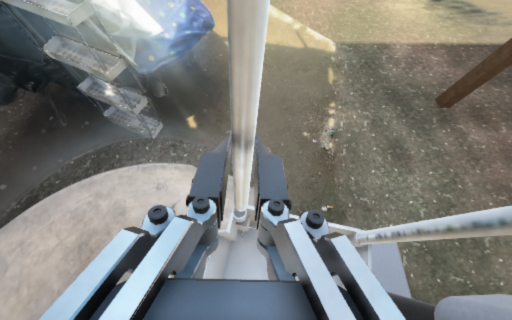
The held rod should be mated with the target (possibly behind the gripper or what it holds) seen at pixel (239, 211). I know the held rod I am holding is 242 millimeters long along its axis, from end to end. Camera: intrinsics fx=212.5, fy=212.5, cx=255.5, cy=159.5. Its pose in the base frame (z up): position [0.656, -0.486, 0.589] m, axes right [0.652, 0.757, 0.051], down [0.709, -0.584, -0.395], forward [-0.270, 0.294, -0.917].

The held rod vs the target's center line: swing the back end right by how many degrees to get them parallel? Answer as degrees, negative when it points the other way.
-1.3
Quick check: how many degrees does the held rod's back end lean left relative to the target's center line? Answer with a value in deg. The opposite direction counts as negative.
-1.3
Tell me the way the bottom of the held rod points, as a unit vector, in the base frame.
[0.11, -0.12, -0.99]
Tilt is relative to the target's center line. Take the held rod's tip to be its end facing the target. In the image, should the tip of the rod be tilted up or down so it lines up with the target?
up
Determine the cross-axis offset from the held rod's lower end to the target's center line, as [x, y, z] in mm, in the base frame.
[-1.5, -2.0, 0.0]
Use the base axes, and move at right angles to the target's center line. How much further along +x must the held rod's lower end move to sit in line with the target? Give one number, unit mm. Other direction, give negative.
-2
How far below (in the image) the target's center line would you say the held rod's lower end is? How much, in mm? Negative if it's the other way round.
0
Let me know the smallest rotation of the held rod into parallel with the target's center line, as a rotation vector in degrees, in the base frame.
[7, 6, 0]
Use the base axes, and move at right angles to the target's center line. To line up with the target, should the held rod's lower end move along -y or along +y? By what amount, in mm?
2 mm -y
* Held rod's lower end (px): (240, 205)
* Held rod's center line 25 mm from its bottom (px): (241, 196)
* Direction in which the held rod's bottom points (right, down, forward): [-0.07, 0.54, 0.84]
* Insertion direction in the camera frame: [-0.05, 0.40, 0.92]
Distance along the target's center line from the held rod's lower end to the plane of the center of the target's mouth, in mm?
Hard to tell from nearly end-on: roughly 24 to 52 mm. A side view would settle it.
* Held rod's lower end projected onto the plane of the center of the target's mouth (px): (241, 211)
